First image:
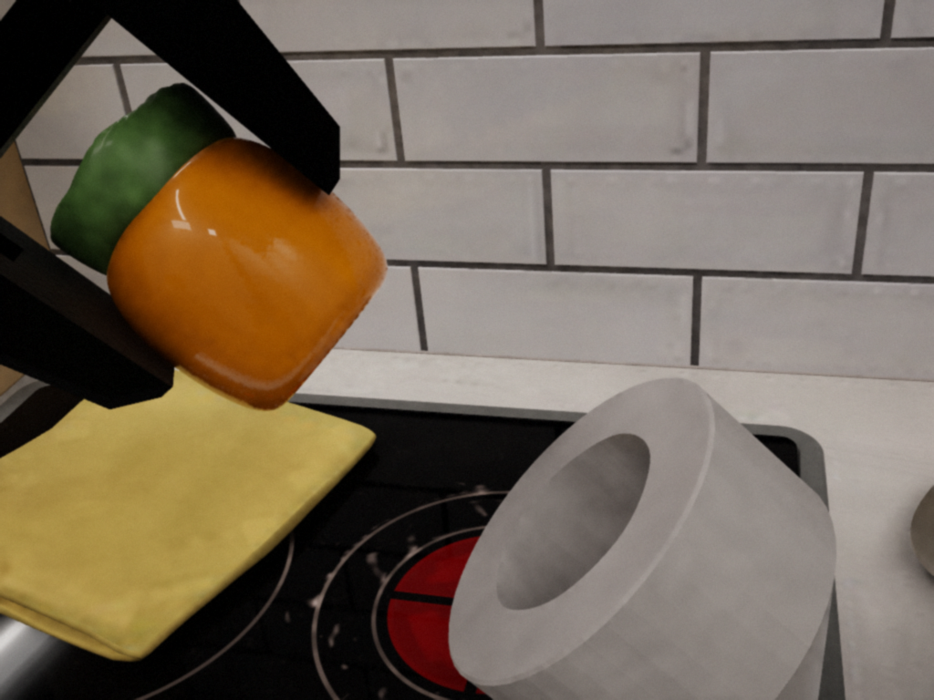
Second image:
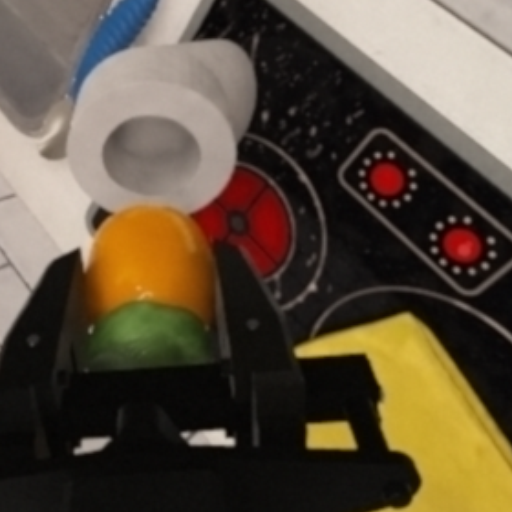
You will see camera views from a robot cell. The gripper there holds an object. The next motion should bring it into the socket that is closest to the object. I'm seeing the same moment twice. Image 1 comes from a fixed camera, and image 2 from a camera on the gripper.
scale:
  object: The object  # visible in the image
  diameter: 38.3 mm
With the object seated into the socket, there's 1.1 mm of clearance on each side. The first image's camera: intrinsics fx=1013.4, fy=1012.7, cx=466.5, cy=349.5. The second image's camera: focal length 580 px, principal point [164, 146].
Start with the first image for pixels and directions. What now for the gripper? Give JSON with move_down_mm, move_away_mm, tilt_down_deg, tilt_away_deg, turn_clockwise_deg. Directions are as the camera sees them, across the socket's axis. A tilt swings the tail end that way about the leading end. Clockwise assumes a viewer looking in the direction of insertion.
{"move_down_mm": -3.1, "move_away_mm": 9.6, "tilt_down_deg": 1, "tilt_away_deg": -8, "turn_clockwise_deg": 0}
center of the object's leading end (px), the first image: [335, 347]
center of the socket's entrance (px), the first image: [569, 519]
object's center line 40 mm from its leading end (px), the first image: [146, 185]
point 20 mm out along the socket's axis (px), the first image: [492, 454]
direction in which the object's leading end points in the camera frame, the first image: [0.75, 0.65, 0.10]
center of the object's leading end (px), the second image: [150, 232]
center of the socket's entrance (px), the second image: [151, 157]
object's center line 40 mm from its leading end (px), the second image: [150, 348]
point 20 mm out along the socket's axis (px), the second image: [150, 187]
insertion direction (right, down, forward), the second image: [0.00, -0.56, 0.83]
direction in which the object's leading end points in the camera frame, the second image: [-0.01, -0.67, 0.74]
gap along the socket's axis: 56.3 mm
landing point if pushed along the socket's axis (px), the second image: [153, 136]
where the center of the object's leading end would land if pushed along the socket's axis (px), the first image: [576, 546]
